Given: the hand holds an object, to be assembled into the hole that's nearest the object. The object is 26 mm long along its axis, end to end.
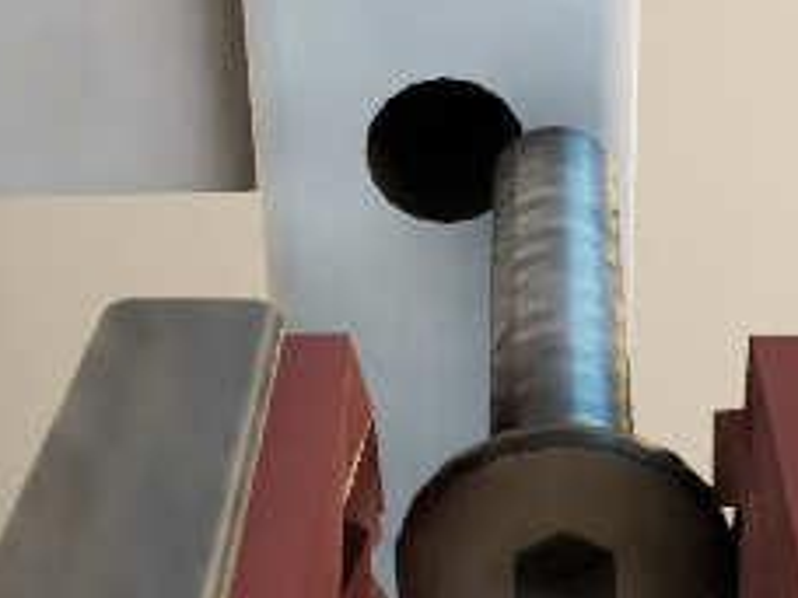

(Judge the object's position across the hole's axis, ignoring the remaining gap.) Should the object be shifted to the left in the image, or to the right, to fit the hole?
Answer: It should be shifted to the left.
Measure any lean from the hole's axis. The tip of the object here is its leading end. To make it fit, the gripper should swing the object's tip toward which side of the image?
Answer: Left
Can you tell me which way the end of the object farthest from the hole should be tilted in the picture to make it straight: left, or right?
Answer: Right
